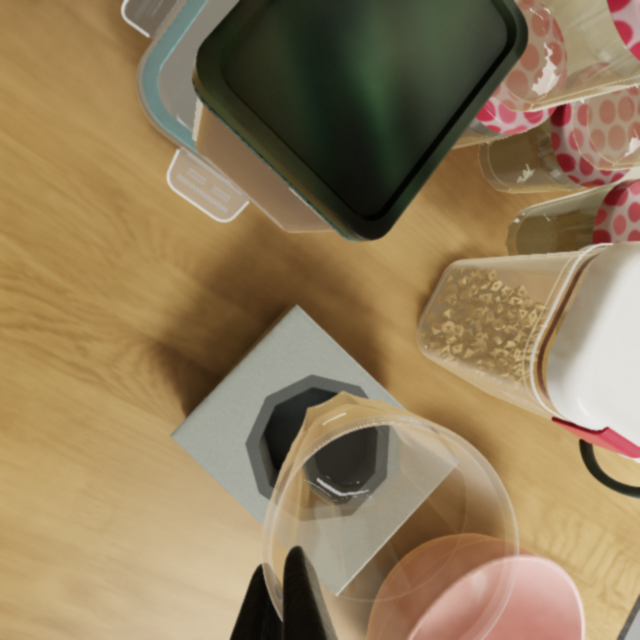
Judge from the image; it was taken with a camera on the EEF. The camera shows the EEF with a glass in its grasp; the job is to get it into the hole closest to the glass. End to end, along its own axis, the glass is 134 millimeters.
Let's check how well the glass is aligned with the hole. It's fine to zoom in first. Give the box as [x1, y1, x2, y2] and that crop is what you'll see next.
[220, 230, 560, 570]
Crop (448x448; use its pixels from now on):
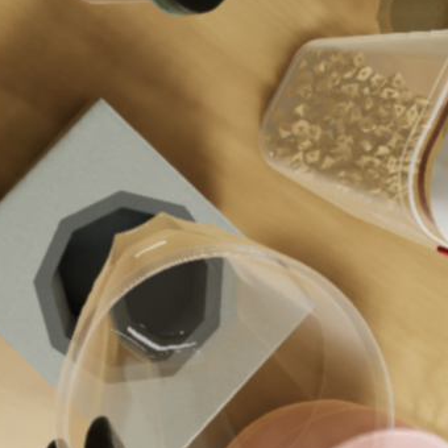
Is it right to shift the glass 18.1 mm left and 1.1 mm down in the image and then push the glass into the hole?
Yes. It's already straight, so go ahead.
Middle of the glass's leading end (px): [169, 285]
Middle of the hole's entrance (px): [130, 287]
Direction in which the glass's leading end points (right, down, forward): [-0.04, 0.04, 1.00]
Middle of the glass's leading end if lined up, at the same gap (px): [131, 288]
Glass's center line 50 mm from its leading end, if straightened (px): [182, 317]
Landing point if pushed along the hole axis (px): [168, 284]
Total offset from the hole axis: 18.1 mm
